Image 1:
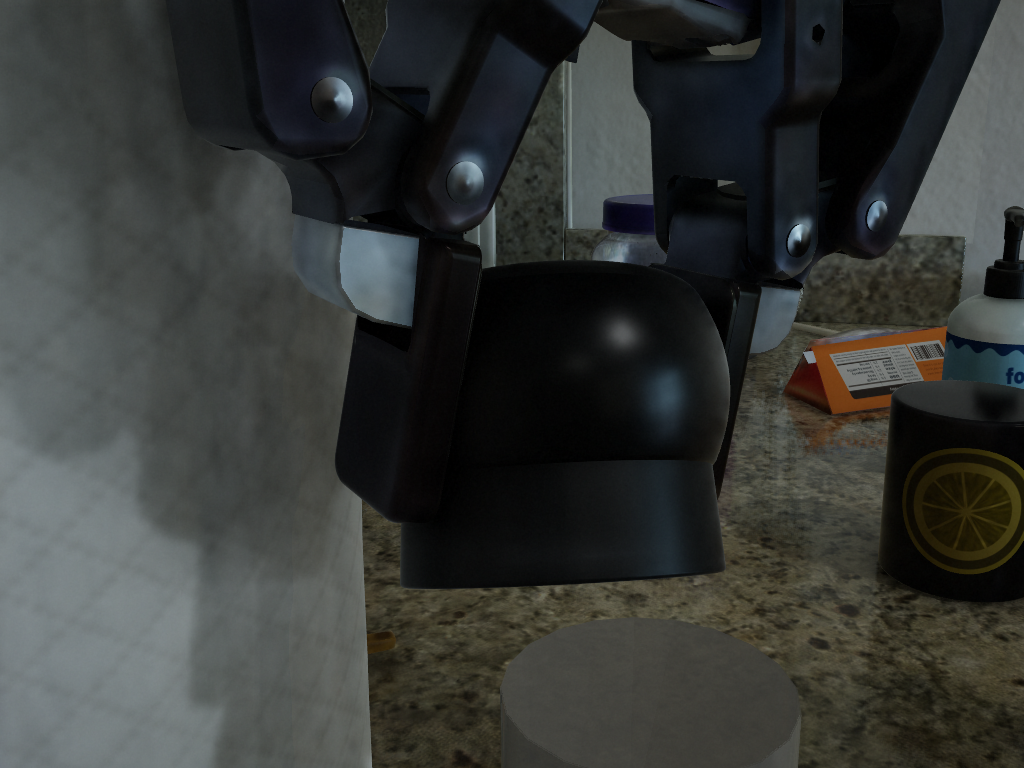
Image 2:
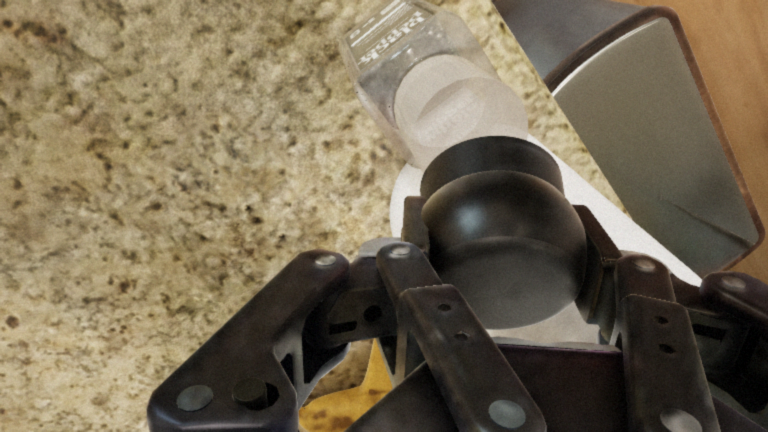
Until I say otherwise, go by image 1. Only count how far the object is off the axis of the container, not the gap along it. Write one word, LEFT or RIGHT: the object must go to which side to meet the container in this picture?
RIGHT
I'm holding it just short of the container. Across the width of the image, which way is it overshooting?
To the left.
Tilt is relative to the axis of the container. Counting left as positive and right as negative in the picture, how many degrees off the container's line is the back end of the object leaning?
4°
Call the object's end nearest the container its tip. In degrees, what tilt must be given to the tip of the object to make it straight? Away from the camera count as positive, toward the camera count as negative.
+24°
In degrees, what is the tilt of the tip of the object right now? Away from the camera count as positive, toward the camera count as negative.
-24°
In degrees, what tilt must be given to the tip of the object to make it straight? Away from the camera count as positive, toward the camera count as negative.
+24°
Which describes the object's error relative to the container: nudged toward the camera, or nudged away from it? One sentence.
It's nudged away from the camera.
